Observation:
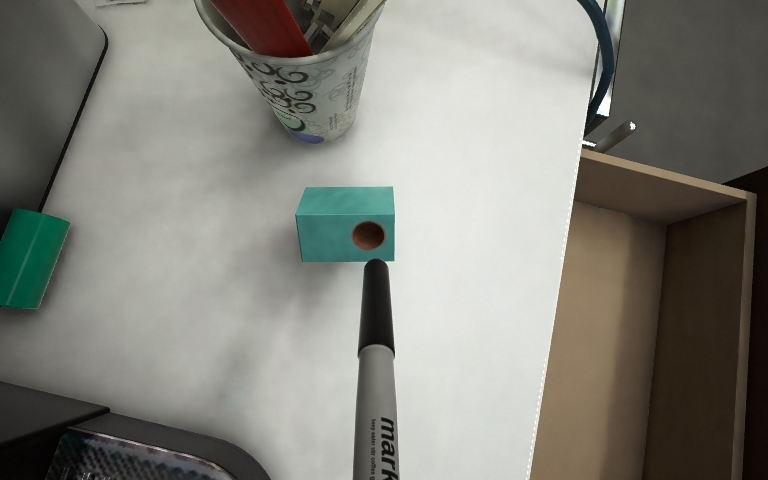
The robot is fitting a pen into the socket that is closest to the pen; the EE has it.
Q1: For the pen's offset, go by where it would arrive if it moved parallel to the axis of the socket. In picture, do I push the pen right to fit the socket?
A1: No

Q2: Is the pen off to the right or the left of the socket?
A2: It's off to the right.

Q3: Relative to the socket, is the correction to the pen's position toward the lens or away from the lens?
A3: Away from the lens

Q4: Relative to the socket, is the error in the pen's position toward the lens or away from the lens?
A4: Toward the lens

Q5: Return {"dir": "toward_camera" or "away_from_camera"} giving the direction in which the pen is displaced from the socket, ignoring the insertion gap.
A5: {"dir": "toward_camera"}
